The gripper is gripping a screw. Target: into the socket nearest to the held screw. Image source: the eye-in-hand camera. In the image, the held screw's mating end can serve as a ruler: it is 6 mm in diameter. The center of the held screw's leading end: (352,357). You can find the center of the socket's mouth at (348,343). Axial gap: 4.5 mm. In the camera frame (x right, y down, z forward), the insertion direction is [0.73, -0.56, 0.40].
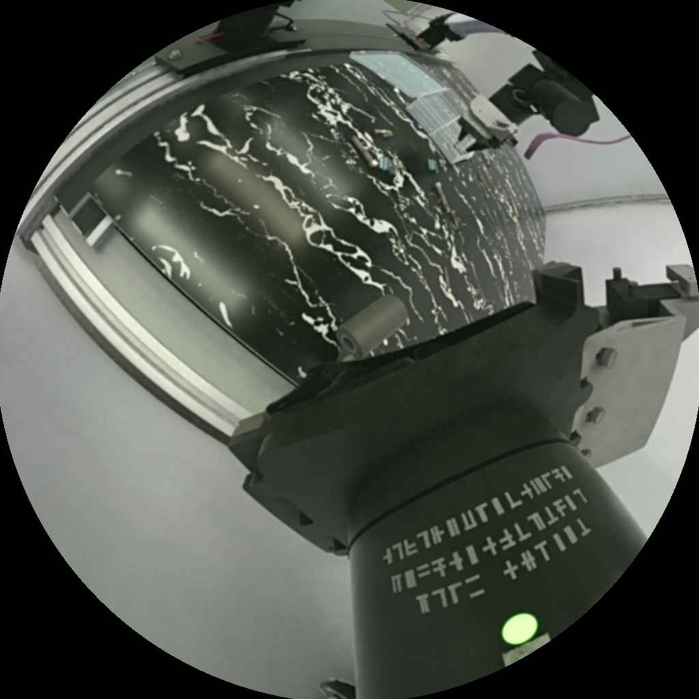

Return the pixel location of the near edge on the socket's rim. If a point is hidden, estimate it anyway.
(351,341)
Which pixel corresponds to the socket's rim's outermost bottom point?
(354,351)
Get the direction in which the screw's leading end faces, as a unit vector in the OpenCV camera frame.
[0.72, -0.57, 0.40]
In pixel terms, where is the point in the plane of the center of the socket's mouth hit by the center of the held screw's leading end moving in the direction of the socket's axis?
(357,353)
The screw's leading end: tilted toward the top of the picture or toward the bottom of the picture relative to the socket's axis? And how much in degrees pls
Hard to tell from this view: probably between 22 deg up and 6 deg down. I'd look again from closer, or from another side.
